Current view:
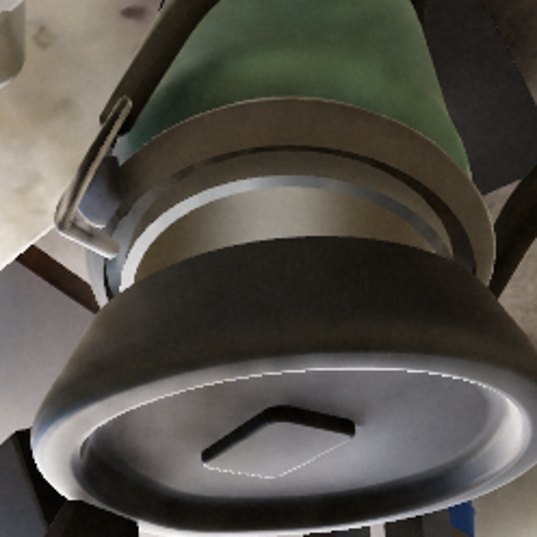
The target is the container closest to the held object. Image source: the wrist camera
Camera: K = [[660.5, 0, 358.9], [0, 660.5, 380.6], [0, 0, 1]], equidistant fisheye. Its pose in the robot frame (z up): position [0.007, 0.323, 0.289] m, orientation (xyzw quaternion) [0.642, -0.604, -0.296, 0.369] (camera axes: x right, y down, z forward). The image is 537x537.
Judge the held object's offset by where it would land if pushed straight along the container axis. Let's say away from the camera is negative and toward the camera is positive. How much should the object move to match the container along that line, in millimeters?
-7.0 mm
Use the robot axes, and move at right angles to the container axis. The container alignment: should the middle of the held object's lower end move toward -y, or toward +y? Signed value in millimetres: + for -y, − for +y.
0.4
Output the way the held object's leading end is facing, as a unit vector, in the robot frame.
[0.13, 0.06, -0.99]
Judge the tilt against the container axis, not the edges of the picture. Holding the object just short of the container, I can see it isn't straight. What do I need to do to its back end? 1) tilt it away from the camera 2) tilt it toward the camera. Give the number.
2
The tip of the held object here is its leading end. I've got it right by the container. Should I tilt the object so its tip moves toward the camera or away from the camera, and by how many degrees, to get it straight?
Tip away from the camera, 7.5°
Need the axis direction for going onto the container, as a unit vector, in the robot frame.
[0.00, 0.00, -1.00]
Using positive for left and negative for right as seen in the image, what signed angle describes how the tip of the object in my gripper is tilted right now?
3.3°
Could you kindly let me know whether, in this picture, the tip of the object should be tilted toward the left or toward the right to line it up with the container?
The tip should be tilted toward the right.
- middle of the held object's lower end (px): [288, 372]
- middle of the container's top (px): [289, 310]
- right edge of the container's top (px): [457, 311]
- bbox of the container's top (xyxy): [119, 178, 458, 400]
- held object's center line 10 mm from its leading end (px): [292, 424]
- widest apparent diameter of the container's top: 339 px
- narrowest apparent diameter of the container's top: 223 px
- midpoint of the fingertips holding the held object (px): [305, 449]
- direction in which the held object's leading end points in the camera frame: [-0.11, -0.89, 0.43]
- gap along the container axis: 20.0 mm
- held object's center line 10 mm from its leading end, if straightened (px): [288, 421]
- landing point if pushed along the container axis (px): [288, 287]
